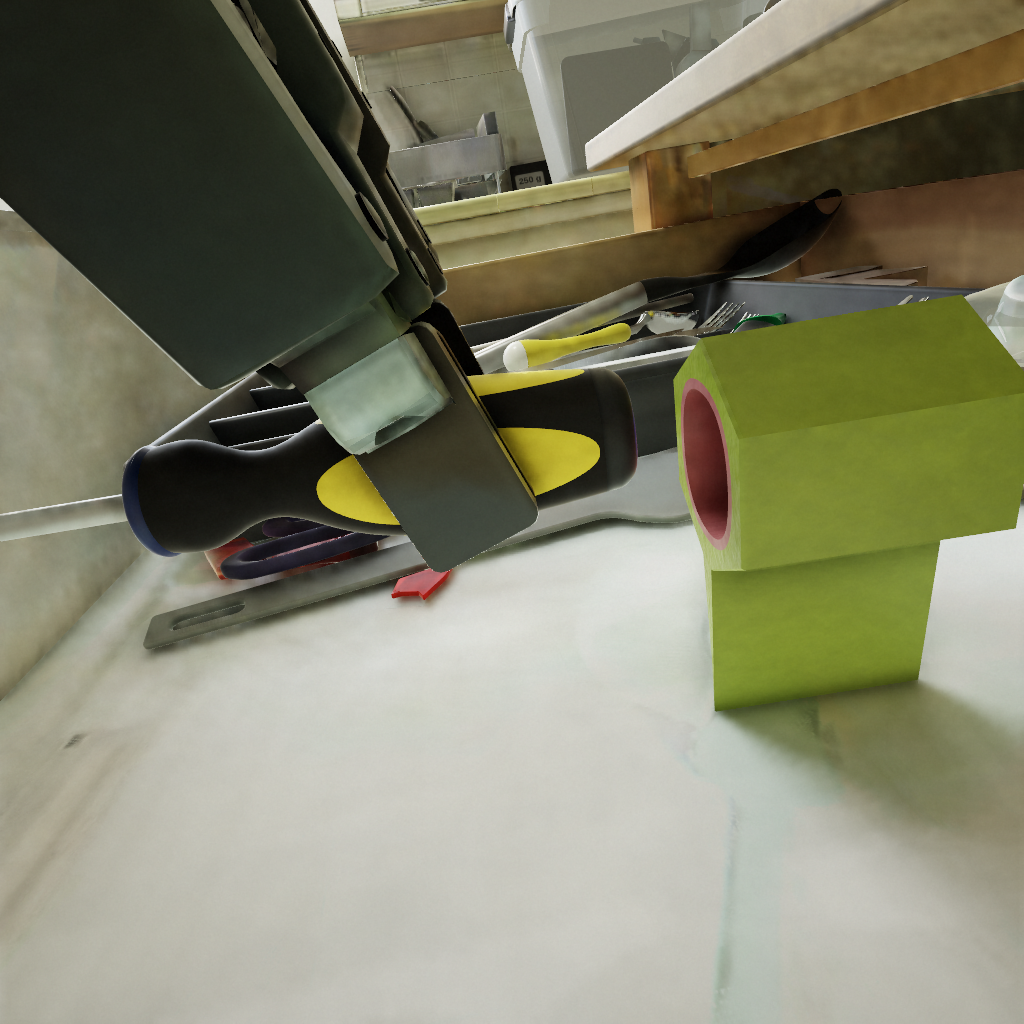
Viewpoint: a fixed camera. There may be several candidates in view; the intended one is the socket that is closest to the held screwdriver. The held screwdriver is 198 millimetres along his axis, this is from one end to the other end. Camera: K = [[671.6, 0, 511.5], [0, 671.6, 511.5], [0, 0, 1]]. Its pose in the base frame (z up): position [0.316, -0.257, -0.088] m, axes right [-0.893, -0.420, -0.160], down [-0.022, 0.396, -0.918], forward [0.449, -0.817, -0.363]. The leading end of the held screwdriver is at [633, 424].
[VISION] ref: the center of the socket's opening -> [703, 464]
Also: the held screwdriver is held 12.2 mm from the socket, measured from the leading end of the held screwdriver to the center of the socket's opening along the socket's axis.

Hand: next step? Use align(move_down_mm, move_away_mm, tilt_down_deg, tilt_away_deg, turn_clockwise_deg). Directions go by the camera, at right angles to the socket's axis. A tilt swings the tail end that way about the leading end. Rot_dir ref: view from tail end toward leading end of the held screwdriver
align(9.7, 0.0, 0, -1, 0)
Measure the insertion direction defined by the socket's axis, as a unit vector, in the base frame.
[-0.89, -0.45, 0.00]
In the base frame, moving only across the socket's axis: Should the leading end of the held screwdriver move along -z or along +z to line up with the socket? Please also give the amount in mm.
-z, 9.2 mm
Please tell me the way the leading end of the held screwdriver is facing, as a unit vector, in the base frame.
[-0.90, -0.44, 0.00]
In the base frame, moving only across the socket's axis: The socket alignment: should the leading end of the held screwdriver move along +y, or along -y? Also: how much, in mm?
+y, 2.6 mm
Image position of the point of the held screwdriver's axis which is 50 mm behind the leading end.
[378, 466]
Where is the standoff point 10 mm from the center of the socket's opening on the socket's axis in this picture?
[652, 472]
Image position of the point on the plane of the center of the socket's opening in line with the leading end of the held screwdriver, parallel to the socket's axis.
[696, 413]
